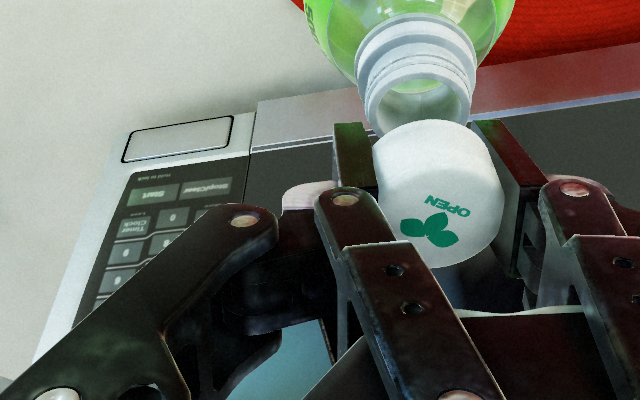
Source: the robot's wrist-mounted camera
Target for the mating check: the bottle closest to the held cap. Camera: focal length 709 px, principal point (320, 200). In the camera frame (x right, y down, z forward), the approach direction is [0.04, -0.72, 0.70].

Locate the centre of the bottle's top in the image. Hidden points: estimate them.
(419, 114)
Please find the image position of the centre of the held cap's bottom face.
(424, 171)
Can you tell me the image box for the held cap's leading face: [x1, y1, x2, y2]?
[359, 116, 489, 221]
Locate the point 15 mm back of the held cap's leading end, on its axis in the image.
(435, 214)
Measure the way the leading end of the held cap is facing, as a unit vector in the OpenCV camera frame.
[-0.05, -0.63, 0.77]
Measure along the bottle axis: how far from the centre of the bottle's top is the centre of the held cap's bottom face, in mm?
21.0 mm
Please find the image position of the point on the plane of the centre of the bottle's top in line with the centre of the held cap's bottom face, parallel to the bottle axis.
(419, 113)
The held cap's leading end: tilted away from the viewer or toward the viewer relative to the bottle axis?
away
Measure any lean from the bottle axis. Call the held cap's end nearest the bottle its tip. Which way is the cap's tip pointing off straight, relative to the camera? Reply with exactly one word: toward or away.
away
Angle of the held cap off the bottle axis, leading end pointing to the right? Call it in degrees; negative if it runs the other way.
-6
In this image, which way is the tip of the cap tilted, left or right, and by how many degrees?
Left, 6 degrees
